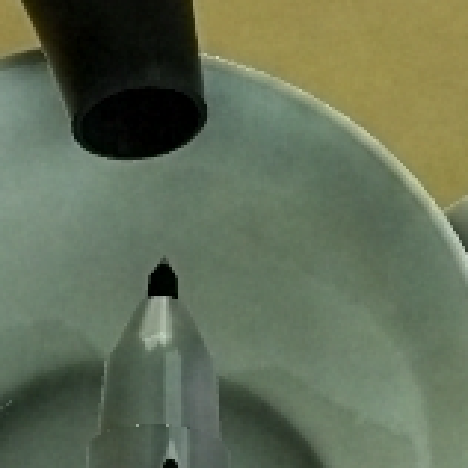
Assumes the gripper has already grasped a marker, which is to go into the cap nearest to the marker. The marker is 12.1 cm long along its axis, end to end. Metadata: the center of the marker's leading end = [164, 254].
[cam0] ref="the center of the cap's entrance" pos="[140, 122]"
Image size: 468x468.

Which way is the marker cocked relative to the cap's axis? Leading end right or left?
Right
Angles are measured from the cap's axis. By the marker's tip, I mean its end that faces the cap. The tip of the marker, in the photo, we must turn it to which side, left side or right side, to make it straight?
left
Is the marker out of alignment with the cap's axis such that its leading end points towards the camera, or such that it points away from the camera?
Away
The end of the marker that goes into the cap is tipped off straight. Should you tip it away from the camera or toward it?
toward
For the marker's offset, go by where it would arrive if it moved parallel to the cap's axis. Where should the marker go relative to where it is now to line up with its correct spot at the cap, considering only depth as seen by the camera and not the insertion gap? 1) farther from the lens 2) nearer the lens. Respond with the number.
1
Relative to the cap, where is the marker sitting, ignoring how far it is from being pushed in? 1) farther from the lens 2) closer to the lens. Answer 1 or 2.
2
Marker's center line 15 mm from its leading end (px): [160, 376]
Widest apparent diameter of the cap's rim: 120 px
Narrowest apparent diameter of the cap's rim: 68 px
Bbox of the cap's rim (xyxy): [80, 86, 199, 155]
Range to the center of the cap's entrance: 16.0 cm
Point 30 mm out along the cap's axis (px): [179, 357]
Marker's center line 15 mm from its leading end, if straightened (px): [184, 378]
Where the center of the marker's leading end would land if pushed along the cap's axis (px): [139, 109]
